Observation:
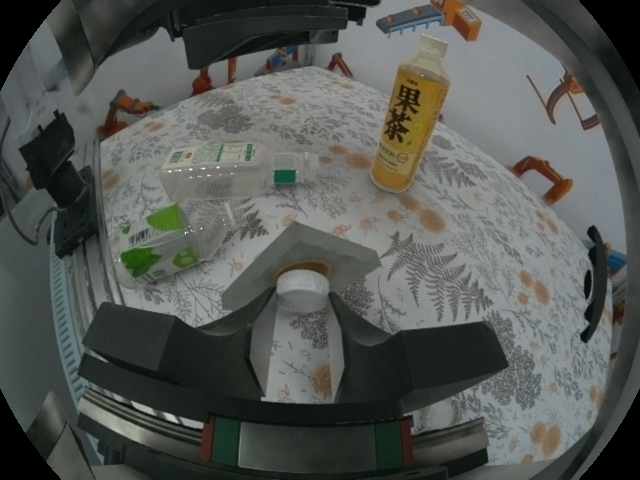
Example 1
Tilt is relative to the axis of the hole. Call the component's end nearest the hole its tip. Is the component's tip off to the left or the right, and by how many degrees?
The right, 12.6°

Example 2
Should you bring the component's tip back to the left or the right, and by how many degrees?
The left, 12.6°

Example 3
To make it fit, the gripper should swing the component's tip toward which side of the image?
Left

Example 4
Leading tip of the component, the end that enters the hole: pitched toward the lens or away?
Away

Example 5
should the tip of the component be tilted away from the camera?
no

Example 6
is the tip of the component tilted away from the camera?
yes

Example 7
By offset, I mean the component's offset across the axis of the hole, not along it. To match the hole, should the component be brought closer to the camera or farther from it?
Closer

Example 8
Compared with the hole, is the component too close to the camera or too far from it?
Too far
